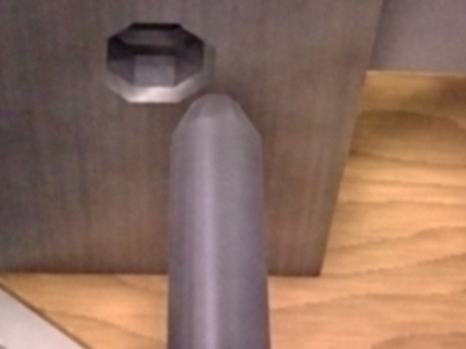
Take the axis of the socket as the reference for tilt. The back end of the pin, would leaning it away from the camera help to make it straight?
Yes
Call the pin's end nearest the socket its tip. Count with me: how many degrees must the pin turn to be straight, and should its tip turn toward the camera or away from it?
5 degrees, toward the camera.
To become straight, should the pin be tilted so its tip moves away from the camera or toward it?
It should be tilted so its tip moves toward the camera.
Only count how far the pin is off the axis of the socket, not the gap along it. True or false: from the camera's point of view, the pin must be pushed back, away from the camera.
False
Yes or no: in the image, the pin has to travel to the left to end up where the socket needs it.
Yes
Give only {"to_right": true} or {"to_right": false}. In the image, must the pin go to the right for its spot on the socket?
{"to_right": false}
